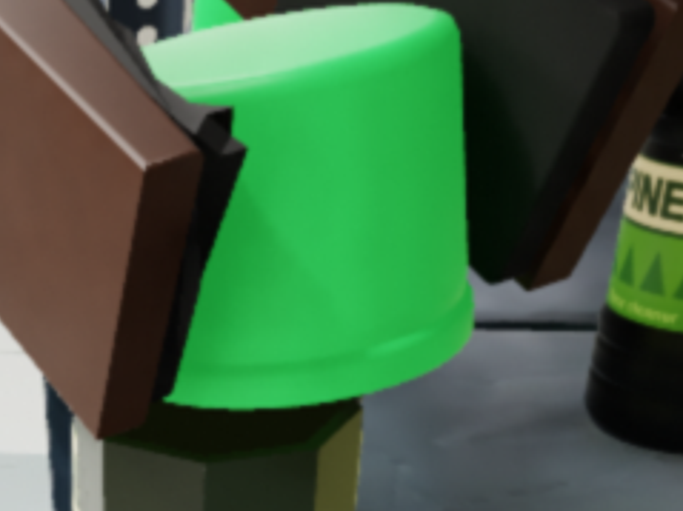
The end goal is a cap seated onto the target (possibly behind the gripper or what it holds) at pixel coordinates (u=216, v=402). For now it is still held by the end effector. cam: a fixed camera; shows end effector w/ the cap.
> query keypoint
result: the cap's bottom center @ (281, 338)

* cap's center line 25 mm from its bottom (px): (261, 43)
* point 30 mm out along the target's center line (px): (230, 56)
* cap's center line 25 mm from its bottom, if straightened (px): (301, 39)
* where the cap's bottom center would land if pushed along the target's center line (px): (277, 400)
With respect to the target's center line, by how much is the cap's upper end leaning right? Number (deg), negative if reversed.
-7
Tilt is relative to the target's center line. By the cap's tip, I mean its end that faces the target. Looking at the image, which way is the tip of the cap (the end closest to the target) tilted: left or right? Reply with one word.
right
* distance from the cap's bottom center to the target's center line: 5 mm
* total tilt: 7 deg
